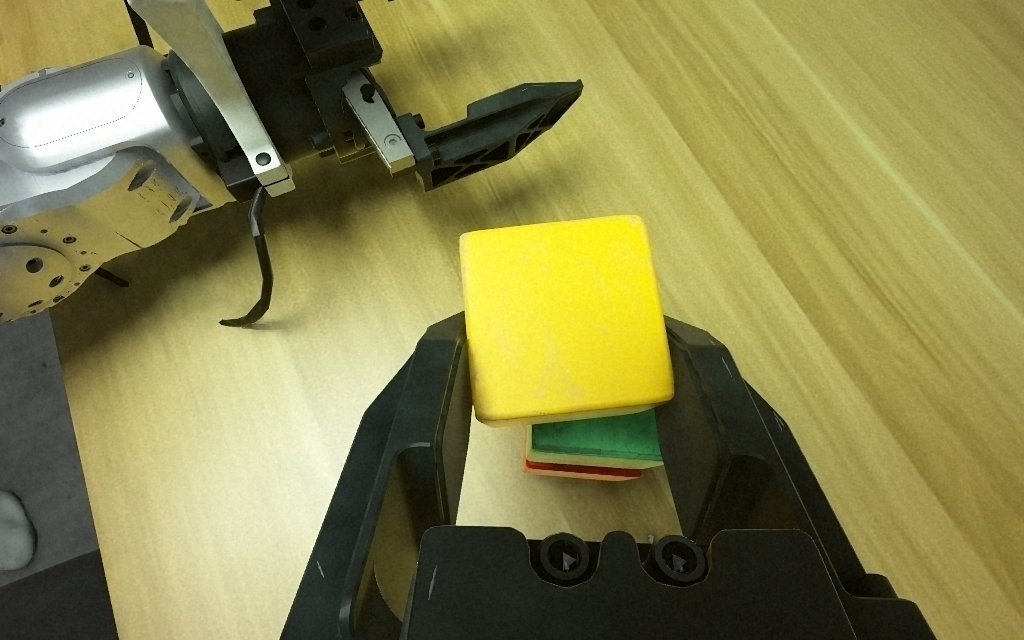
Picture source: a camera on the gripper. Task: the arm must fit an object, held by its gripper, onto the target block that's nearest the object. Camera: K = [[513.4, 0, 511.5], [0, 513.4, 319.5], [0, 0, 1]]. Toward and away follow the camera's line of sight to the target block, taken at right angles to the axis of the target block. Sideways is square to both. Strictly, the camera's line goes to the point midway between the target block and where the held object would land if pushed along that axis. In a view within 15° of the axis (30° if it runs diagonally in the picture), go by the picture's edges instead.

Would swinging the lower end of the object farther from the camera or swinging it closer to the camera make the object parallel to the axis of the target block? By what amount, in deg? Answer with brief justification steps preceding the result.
If it were straight, the object would be seen about 17° from end-on
It's seen about 11° from end-on
Its back end leans 17 - 11 = 6° closer to the camera, so its lower end points farther from the camera
Answer: Closer, 6 degrees
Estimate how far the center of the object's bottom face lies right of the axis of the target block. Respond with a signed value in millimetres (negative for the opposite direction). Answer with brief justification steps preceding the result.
Lower end at (554, 348), target block at (606, 382)
Gap along the axis ≈ 2.8 mm
Pushed straight on, it lands at (553, 351)
Its miss has a component of 61.6 px left
Scale that way ≈ 3.61 px/mm
Offset = 61.6 / 3.61 = 17.1 mm
Answer: -17.1
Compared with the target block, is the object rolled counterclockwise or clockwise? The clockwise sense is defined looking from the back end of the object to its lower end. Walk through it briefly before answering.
Across its lower end, its midline runs from (482, 356) to (626, 340)
Matched to the target block, that would run from (482, 343) to (627, 352)
So it's rolled about 10° counterclockwise
Answer: Counterclockwise
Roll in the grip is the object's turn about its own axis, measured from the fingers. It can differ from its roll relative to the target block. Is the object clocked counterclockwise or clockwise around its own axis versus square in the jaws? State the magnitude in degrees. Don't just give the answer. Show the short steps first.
Across its lower end, its midline runs from (482, 356) to (626, 340)
Square in the fingers, that would run from (482, 346) to (627, 349)
So it's rolled about 8° counterclockwise
Answer: Counterclockwise, 8 degrees
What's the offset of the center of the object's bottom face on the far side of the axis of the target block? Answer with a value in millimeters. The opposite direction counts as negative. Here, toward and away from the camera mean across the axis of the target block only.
+0.4
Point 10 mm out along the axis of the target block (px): (614, 374)
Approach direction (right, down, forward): [-0.01, 0.33, 0.95]
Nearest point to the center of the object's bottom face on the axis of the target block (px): (608, 380)
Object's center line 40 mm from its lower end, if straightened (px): (571, 294)
